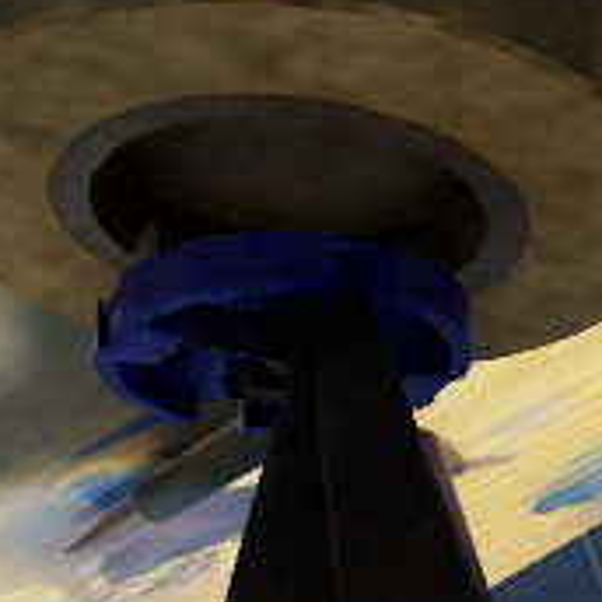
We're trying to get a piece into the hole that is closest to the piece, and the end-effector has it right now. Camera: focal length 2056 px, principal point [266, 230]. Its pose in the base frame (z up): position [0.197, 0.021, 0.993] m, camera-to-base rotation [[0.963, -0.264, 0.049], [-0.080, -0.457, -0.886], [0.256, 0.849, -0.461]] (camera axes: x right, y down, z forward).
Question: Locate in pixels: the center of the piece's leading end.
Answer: [281, 255]
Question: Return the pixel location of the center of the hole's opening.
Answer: [287, 218]
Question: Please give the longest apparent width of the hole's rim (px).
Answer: 400 px
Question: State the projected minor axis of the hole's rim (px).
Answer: 183 px
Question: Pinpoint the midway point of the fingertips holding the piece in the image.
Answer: [335, 349]
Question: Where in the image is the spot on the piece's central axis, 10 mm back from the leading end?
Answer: [284, 380]
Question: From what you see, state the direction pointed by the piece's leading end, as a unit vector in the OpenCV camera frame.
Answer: [-0.01, -0.89, 0.46]
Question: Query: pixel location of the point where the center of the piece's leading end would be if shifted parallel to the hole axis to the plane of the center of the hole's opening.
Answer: [285, 221]
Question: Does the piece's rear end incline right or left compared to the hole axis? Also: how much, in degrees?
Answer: Right, 6°
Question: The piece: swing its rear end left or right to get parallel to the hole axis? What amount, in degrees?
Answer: Left, 6°
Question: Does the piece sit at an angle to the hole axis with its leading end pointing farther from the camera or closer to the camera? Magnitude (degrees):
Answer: Farther, 1°
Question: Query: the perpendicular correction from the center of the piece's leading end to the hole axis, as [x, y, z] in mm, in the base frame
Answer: [0.2, 0.5, 0.1]
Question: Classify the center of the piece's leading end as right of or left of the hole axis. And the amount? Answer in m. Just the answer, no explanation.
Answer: Left, 0.0001 m
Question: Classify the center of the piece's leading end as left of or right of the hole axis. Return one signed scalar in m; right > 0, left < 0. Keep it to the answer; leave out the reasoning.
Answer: -0.0001
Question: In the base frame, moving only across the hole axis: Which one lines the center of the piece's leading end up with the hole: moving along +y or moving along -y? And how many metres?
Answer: +y, 0.0005 m
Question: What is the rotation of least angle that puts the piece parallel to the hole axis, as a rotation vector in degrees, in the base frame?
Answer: [0, -6, 0]
